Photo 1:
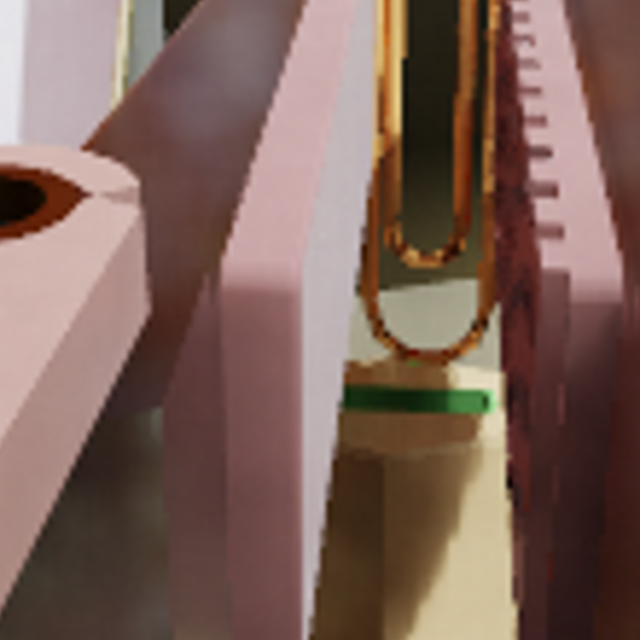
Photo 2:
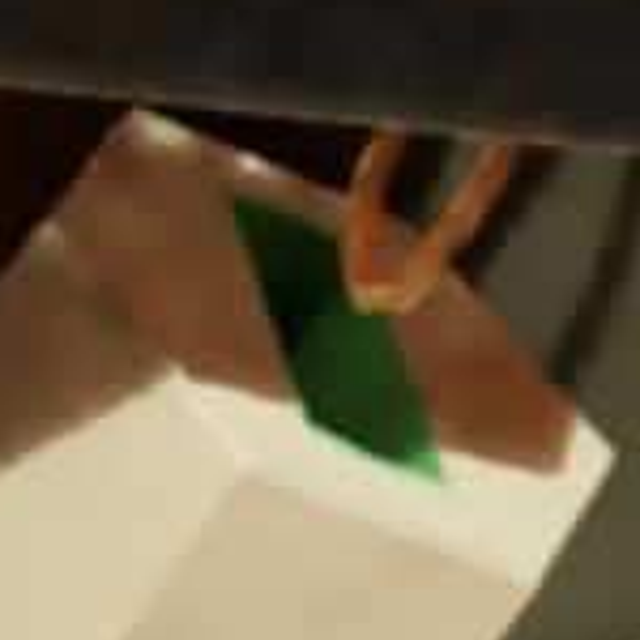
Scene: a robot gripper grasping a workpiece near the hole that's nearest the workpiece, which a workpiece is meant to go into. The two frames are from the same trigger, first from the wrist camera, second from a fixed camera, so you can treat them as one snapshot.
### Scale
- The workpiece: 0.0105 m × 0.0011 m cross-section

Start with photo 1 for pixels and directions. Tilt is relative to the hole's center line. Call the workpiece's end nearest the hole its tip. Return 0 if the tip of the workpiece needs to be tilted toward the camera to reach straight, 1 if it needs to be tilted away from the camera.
0
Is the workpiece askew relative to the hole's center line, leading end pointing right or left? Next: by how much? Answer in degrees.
0 deg
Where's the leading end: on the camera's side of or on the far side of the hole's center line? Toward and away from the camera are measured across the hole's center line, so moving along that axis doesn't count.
Camera's side
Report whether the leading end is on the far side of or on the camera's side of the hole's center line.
Camera's side
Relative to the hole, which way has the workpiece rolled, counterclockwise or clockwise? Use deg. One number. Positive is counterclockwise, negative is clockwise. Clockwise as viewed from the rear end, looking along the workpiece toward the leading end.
-4
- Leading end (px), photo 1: (425, 364)
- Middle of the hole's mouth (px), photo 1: (394, 398)
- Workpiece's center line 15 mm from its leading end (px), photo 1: (431, 179)
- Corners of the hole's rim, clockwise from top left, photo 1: (303, 384), (490, 390), (491, 414), (294, 407)
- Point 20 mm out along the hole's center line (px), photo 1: (398, 153)
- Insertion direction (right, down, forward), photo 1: [-0.01, 0.99, 0.13]
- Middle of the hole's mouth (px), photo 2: (335, 337)
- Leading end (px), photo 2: (352, 286)
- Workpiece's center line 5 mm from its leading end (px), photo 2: (418, 185)
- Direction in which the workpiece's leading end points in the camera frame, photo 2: [-0.48, 0.76, 0.44]
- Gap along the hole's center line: 3.6 mm
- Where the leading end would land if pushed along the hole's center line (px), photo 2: (301, 356)
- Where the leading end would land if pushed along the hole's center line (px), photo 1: (425, 408)
